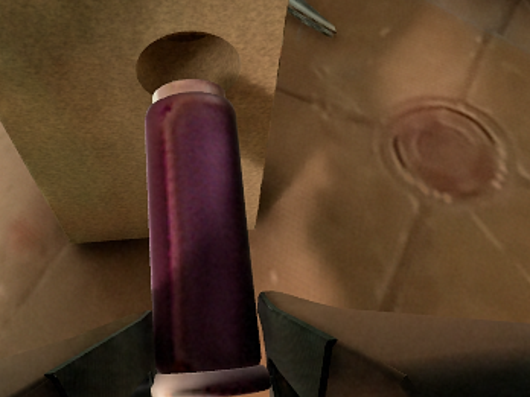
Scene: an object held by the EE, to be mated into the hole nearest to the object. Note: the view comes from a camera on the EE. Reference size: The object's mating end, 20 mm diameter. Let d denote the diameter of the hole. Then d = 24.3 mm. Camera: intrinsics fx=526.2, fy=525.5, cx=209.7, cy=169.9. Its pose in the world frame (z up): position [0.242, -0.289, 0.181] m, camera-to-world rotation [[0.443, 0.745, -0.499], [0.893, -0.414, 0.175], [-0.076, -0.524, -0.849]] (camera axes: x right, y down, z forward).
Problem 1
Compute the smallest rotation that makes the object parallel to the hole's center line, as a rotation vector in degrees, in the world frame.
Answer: [-5, -13, 1]
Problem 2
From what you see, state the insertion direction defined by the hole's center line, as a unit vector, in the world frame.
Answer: [-0.93, 0.37, 0.00]
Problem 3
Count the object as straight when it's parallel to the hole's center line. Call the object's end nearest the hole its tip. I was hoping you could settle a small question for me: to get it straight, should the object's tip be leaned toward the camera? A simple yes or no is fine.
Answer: No
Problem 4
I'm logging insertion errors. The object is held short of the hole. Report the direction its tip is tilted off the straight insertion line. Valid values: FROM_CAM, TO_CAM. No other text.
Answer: TO_CAM
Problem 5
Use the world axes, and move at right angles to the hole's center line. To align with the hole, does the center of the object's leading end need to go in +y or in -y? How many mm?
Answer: 0 mm
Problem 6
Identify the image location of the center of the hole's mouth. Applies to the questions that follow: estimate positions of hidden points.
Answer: [188, 70]
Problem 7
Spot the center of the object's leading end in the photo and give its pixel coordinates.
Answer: [188, 95]
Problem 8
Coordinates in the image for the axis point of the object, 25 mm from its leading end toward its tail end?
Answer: [196, 203]
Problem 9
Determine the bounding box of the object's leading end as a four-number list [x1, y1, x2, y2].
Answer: [152, 77, 224, 110]
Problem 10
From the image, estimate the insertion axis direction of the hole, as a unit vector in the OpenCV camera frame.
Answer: [-0.08, -0.84, 0.53]
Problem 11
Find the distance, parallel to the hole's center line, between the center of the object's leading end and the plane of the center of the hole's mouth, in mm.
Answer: 8 mm
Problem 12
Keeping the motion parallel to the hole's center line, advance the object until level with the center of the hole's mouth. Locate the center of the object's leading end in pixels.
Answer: [186, 69]
